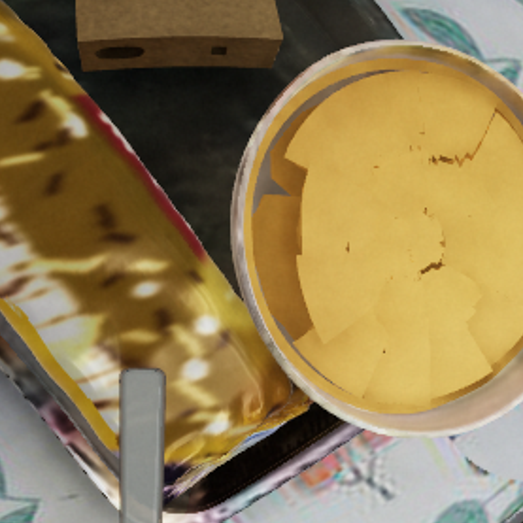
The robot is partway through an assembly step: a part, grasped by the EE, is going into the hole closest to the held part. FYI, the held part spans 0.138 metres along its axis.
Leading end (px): (142, 367)
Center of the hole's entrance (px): (119, 52)
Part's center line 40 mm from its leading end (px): (141, 521)
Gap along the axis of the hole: 100.6 mm
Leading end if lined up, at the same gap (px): (142, 369)
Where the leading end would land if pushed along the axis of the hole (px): (119, 42)
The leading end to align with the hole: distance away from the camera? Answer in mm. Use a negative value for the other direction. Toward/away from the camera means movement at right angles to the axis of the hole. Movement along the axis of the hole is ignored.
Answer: 5.5
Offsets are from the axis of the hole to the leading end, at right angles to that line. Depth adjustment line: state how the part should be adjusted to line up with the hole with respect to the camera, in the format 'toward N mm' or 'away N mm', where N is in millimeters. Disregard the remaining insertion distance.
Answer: away 5.5 mm
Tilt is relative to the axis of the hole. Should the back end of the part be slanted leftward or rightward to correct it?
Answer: It should be slanted rightward.
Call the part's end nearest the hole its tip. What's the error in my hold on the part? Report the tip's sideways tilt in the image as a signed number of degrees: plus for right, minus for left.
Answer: 3.7°
